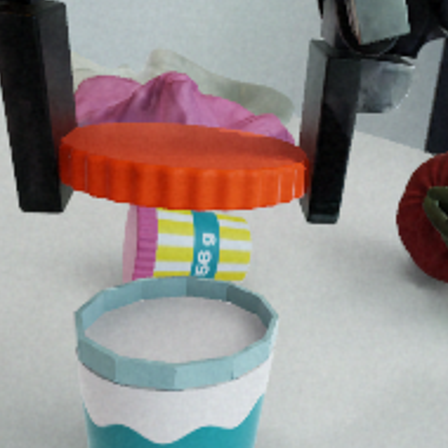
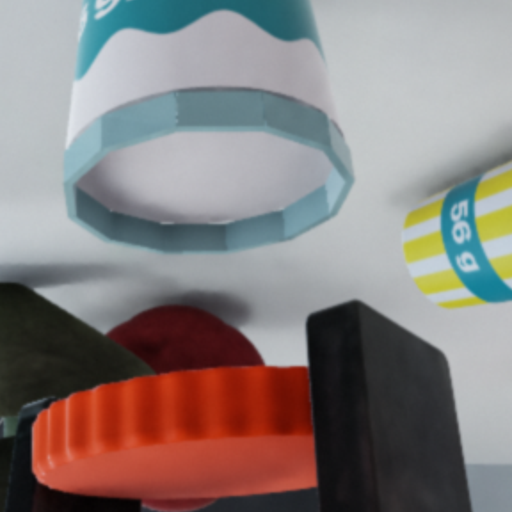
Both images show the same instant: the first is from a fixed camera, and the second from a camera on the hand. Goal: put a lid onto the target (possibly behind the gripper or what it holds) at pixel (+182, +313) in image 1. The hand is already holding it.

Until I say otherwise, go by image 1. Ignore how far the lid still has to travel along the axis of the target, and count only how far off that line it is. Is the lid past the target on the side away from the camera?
Yes
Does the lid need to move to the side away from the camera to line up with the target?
No
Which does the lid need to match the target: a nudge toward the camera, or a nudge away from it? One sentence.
It needs a nudge toward the camera.
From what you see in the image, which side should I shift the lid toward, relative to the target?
The left
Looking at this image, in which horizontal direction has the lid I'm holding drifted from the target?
To the right.
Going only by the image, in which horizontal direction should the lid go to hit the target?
Leftward
